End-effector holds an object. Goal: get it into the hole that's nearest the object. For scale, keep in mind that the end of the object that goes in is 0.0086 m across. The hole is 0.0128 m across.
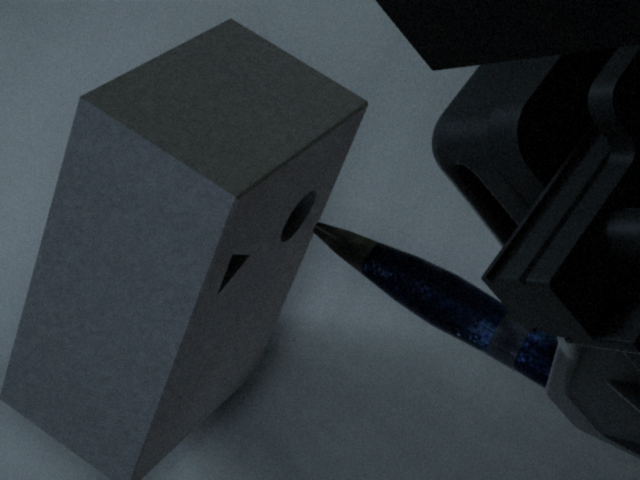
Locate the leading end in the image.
(316, 227)

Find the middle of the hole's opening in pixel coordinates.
(298, 216)

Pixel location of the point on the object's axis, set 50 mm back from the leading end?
(521, 344)

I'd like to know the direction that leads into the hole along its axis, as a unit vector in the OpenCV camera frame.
[-0.82, -0.53, 0.22]

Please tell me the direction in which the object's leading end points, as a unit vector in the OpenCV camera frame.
[-0.81, -0.47, 0.35]

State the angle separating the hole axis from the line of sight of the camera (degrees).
75.7 degrees

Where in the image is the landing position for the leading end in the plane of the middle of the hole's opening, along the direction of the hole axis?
(299, 216)

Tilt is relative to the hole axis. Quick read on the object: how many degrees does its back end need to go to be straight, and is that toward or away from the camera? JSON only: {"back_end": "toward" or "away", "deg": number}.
{"back_end": "away", "deg": 7.5}

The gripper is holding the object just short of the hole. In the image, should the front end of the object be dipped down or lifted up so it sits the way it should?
up

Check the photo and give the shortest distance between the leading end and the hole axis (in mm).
0.3 mm

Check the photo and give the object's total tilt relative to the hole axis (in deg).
8.0 degrees
